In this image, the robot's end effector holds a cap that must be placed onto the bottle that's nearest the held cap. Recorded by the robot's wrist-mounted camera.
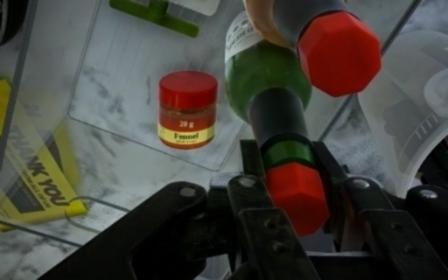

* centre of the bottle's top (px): [291, 179]
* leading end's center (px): [289, 188]
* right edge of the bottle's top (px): [318, 173]
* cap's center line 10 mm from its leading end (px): [293, 207]
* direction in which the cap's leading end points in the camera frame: [-0.02, -0.59, 0.81]
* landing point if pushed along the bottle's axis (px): [288, 181]
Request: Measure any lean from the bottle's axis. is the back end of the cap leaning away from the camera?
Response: yes
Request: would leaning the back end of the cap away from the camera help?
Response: no
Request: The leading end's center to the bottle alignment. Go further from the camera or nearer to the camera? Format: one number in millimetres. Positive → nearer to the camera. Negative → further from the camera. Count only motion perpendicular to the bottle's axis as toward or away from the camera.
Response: 0.5
